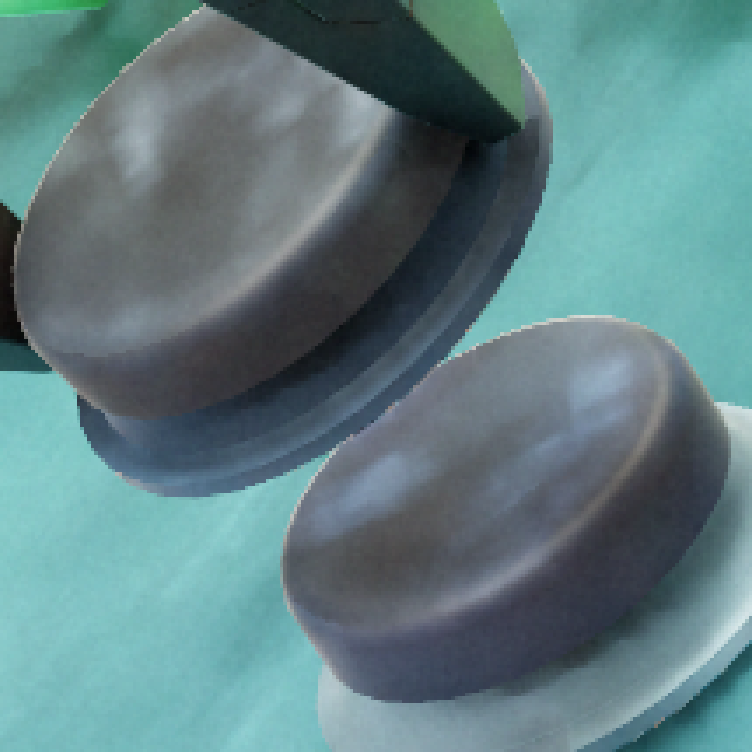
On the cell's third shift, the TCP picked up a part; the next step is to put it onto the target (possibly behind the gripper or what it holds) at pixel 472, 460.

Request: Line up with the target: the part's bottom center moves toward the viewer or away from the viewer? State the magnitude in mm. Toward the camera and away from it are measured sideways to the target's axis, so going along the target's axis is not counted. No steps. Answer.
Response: Away, 4.0 mm
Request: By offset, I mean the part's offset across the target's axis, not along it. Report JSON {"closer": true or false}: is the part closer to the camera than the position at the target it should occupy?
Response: {"closer": true}
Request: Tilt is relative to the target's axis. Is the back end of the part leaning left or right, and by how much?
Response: Left, 9°
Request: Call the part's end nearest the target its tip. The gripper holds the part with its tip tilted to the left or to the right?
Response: The tip is tilted to the right.
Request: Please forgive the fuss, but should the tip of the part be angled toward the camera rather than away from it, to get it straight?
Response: Yes
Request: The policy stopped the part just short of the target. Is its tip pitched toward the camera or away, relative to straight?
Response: Its tip is pitched away from the camera.
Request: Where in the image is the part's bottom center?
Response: (321, 270)
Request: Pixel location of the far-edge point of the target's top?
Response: (411, 370)
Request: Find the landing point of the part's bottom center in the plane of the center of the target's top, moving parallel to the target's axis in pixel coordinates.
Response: (467, 488)
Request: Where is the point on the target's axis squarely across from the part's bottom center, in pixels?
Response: (327, 243)
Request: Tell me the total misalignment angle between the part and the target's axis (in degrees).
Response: 10°
